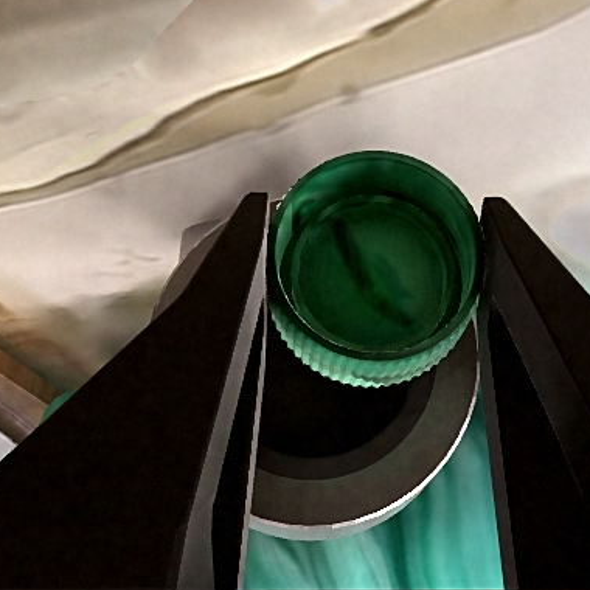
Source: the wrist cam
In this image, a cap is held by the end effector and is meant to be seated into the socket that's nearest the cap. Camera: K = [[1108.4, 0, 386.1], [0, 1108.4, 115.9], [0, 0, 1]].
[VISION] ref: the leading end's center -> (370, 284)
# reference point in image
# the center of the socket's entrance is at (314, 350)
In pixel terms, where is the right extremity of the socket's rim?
(416, 352)
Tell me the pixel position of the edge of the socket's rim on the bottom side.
(311, 457)
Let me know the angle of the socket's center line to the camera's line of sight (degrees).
12.3°
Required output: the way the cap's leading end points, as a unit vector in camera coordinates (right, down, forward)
[-0.07, 0.41, 0.91]
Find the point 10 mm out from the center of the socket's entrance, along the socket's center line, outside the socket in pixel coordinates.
(314, 336)
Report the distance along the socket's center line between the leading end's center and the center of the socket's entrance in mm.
Hard to tell when looking along the axis: about 2 to 21 mm. A side view would help.
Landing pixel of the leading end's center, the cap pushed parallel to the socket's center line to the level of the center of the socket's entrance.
(366, 306)
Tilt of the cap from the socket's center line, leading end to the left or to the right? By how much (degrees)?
Left, 0.5°
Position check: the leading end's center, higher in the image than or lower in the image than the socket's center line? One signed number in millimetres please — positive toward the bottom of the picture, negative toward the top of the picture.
-7
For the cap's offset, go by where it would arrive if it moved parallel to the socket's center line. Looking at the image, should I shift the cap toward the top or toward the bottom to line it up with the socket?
Shift it toward the bottom of the image.
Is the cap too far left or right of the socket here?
right
